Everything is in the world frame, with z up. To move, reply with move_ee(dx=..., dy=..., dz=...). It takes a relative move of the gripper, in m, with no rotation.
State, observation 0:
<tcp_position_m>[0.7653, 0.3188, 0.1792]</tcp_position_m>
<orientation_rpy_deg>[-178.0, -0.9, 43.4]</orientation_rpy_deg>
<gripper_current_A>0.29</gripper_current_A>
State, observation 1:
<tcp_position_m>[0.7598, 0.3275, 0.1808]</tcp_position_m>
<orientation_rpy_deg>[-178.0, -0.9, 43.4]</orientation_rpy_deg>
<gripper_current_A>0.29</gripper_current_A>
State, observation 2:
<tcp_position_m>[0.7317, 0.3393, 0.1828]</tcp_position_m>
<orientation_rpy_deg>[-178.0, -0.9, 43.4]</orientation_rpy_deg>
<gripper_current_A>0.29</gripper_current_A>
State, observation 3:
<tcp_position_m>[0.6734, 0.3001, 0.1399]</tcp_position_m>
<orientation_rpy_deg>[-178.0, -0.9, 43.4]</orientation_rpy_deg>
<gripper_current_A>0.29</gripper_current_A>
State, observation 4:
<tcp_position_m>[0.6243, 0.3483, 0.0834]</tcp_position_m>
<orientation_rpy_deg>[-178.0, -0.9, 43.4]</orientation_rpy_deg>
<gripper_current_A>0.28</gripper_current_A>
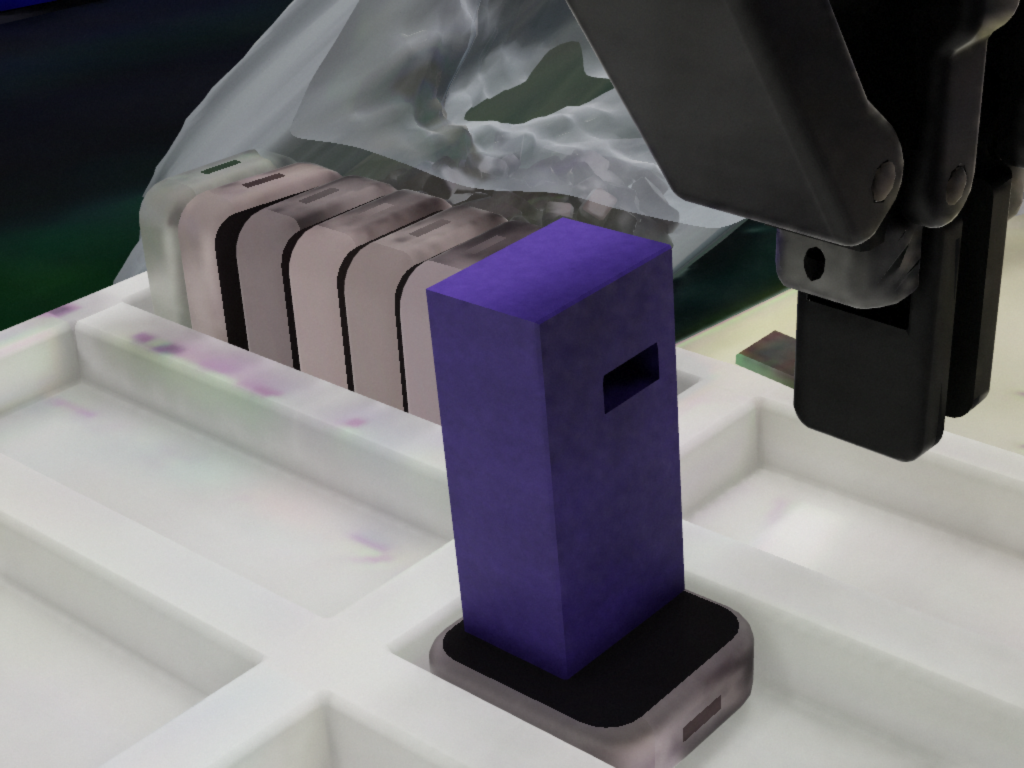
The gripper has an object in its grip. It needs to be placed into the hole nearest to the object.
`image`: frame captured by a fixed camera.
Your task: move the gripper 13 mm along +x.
move_ee(dx=0.0130, dy=0.0000, dz=0.0000)
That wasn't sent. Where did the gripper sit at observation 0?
[0.7653, 0.3188, 0.1792]
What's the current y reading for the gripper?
0.3483
